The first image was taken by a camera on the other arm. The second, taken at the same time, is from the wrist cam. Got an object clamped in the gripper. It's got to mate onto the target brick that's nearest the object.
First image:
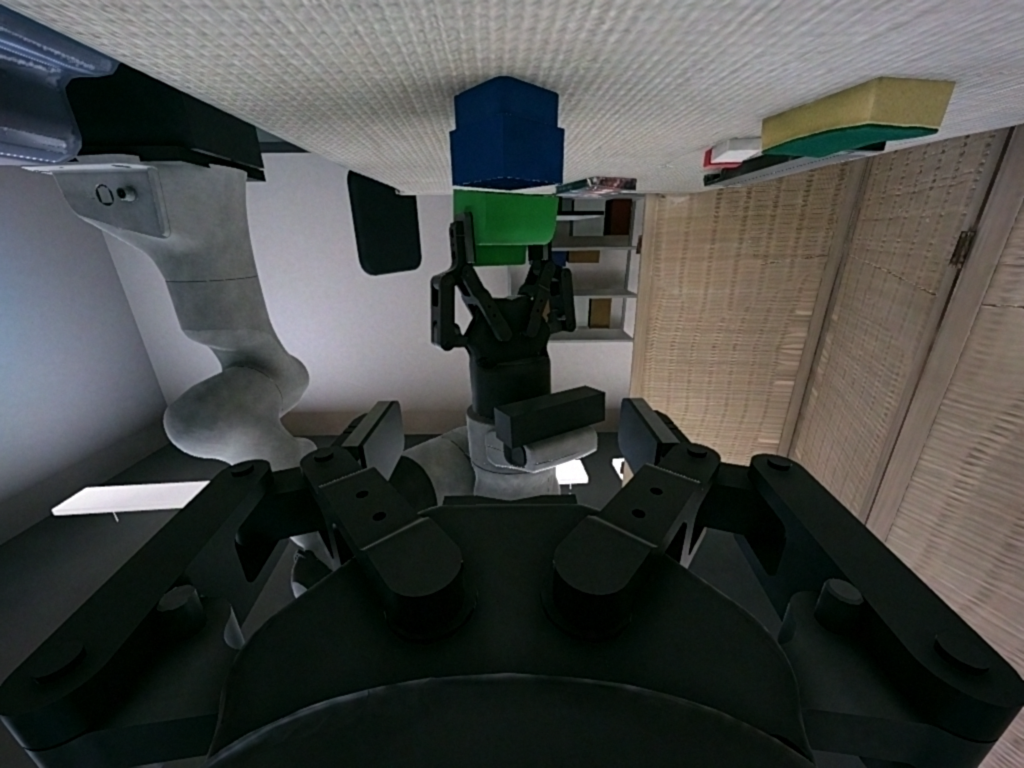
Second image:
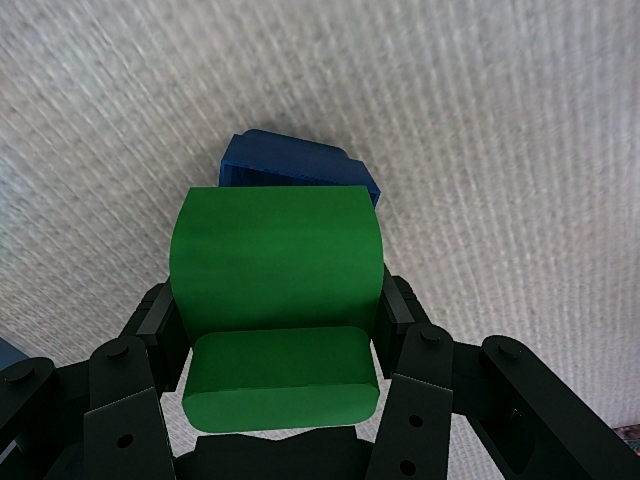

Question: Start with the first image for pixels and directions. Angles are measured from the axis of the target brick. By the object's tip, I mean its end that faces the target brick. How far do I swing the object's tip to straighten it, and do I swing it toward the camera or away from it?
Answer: 7°, away from the camera
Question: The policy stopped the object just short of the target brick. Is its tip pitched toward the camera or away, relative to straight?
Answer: Its tip is pitched toward the camera.
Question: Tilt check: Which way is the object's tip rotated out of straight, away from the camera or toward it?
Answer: The tip is rotated 7° toward the camera.
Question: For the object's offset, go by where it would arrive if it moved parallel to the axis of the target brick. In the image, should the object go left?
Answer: No
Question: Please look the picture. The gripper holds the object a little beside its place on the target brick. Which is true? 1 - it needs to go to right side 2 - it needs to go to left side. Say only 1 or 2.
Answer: 1
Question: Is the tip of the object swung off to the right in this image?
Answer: Yes.
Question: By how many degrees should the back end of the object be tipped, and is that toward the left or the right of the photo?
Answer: 4°, toward the right.
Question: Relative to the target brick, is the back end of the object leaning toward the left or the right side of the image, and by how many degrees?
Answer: Toward the left side, 4 degrees
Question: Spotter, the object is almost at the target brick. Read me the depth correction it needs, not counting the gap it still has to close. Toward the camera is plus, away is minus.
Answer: -1.2 mm
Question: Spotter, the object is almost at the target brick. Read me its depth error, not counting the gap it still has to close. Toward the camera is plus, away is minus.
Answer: +1.2 mm
